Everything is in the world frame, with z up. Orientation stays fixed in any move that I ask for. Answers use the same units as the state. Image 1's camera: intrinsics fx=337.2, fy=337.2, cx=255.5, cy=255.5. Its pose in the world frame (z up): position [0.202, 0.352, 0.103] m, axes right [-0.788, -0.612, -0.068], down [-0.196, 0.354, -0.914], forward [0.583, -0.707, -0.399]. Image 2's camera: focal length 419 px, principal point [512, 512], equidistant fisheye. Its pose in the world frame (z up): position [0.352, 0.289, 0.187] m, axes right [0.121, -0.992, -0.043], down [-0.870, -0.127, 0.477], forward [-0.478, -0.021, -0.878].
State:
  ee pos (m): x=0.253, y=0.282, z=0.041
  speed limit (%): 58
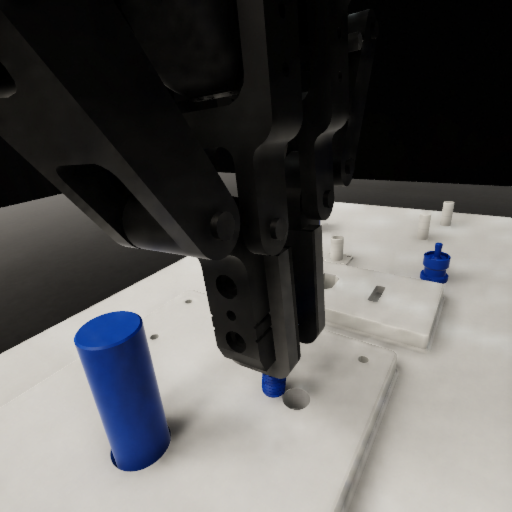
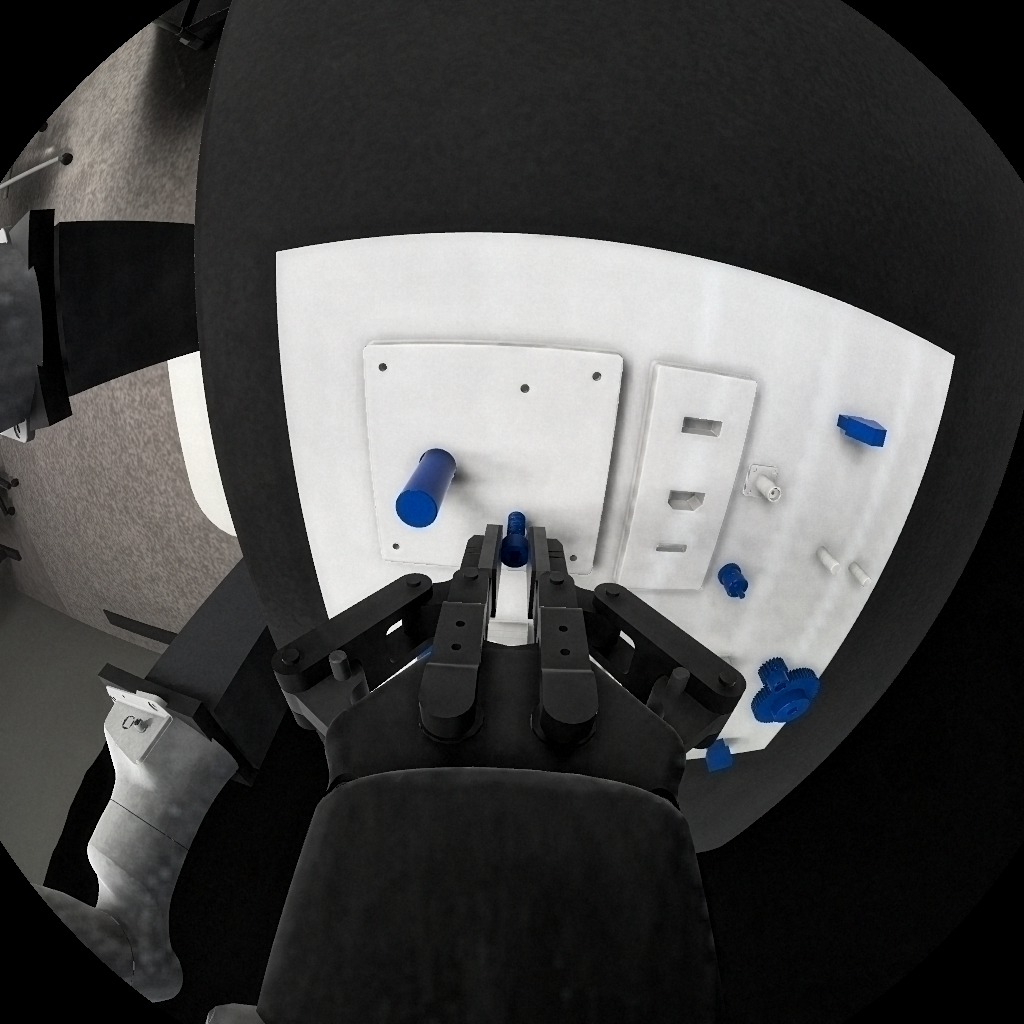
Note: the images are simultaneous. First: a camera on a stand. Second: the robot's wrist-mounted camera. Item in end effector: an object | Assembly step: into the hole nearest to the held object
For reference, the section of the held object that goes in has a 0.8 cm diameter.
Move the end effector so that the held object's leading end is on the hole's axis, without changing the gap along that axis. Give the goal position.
x=0.245, y=0.281, z=0.041

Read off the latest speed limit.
58%
